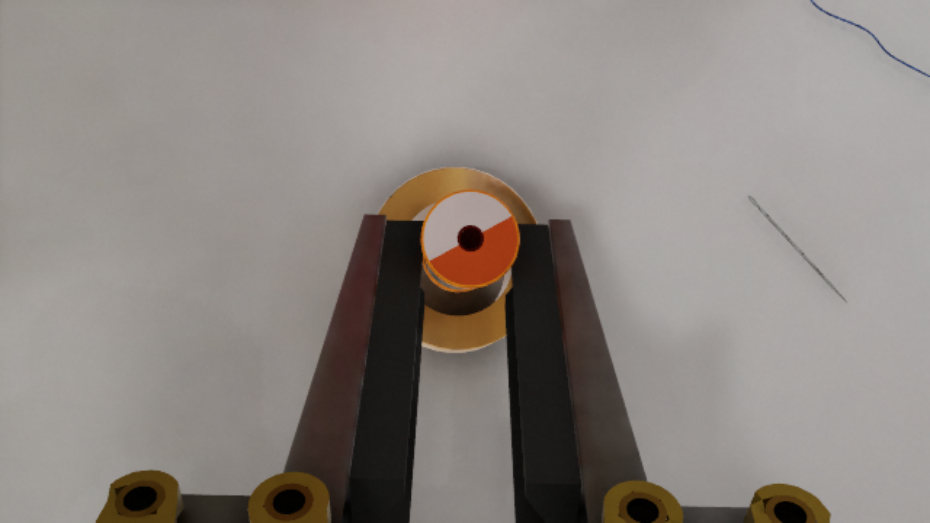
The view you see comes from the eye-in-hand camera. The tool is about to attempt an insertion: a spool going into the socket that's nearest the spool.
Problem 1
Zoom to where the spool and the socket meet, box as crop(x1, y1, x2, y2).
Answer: crop(330, 160, 560, 390)
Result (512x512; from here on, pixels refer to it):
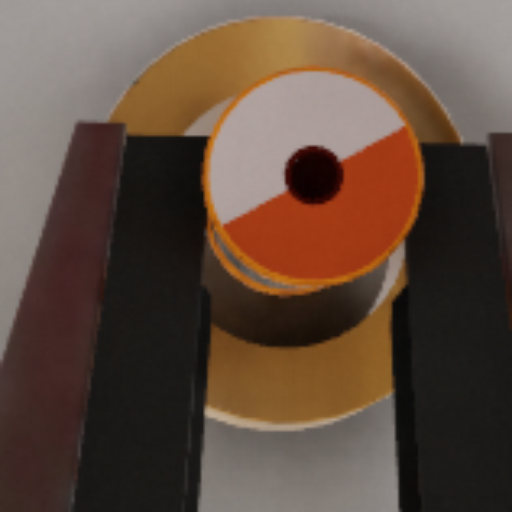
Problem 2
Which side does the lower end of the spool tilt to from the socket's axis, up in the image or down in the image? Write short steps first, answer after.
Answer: Lower end at (286, 213)
50 mm back along its center line: (308, 182)
If it were straight, that would be at (319, 138)
The difference has a component of 44.4 px down in the image
At about 11.87 px/mm, that's 44.4 / 11.87 = 3.7 mm
Its back end leans asin(3.7 / 50) = 4° that way, so its lower end points up in the image
So: Up
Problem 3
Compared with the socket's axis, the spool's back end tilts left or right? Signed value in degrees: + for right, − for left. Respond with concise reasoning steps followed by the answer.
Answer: Lower end at (286, 213)
50 mm back along its center line: (308, 182)
If it were straight, that would be at (319, 138)
The difference has a component of 10.3 px left
At about 11.97 px/mm, that's 10.3 / 11.97 = 0.9 mm
Its back end leans asin(0.9 / 50) = 1° that way, so its lower end points right
So: -1
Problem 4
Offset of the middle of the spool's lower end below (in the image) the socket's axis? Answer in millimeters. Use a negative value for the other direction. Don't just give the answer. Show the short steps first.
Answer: Lower end at (286, 213), socket at (282, 217)
Gap along the axis ≈ 3.8 mm
Pushed straight in, it lands at (285, 217)
Its miss has a component of 0.4 px down in the image
Scale that way ≈ 9.1 px/mm
Offset = 0.4 / 9.1 = 0.0 mm
So: 0.0
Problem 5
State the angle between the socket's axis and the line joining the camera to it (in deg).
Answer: 8°
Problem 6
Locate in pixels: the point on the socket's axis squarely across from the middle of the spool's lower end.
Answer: (284, 213)
